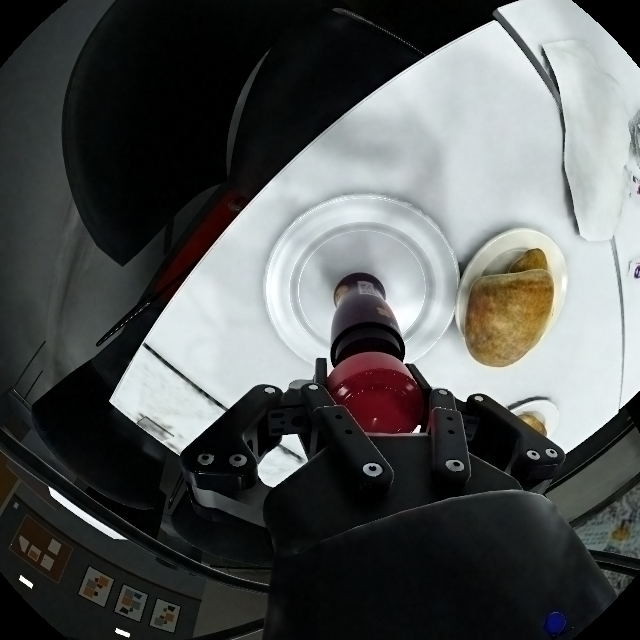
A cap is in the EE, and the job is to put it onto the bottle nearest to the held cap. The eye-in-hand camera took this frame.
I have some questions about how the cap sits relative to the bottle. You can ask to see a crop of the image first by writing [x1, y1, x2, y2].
[310, 320, 480, 490]
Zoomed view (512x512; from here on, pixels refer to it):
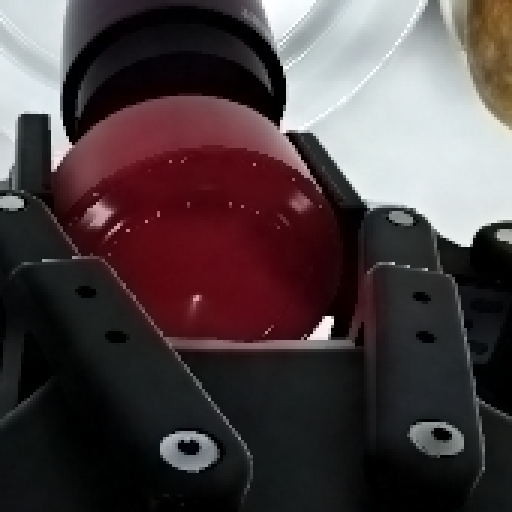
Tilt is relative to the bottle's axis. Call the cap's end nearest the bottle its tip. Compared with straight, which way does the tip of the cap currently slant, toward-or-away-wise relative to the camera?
Away from the camera
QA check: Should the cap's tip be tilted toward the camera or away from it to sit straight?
The tip should be tilted 12.2° toward the camera.
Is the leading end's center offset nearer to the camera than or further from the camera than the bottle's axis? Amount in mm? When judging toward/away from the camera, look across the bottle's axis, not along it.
0.0 mm
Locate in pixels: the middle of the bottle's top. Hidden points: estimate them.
(179, 139)
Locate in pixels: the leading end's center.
(177, 220)
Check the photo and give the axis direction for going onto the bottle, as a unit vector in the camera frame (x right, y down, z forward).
[0.06, -0.48, 0.88]
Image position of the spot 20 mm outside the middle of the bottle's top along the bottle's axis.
(187, 205)
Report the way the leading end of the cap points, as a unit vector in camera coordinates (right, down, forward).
[0.02, -0.27, 0.96]
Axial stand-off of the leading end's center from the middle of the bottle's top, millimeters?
23.7 mm
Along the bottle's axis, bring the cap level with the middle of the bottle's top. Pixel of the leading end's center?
(169, 140)
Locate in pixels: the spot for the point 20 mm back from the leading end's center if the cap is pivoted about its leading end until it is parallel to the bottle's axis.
(186, 302)
